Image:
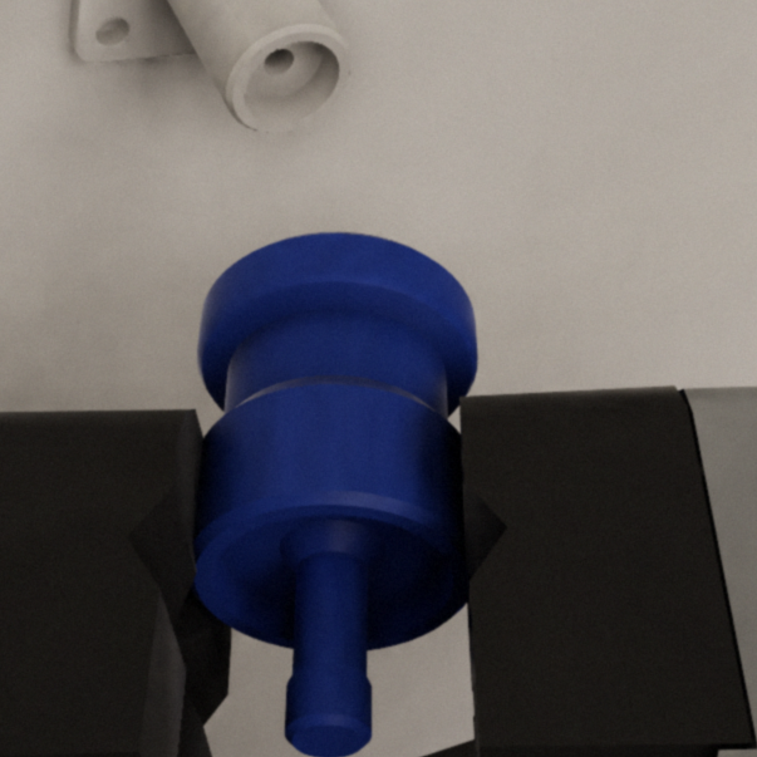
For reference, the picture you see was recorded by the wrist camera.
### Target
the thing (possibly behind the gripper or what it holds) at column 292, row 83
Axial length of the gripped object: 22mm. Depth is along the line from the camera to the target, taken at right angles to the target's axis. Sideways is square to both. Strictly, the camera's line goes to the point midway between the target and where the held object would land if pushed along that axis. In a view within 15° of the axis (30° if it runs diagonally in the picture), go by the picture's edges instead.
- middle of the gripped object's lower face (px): (338, 321)
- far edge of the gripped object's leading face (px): (379, 402)
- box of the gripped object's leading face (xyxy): [201, 225, 474, 405]
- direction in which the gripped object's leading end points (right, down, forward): [0.02, -0.68, 0.73]
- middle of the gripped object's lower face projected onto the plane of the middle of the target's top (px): (218, 105)
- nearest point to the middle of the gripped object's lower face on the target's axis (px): (421, 292)
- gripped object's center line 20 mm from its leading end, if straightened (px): (521, 652)
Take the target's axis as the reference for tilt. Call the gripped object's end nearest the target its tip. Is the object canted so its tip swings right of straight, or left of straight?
Right
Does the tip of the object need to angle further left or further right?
Further left
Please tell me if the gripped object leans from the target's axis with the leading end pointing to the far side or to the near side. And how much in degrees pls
far side, 10°
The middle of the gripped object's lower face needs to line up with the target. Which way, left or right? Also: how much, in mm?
right, 4 mm
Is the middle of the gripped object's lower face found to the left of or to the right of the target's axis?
left
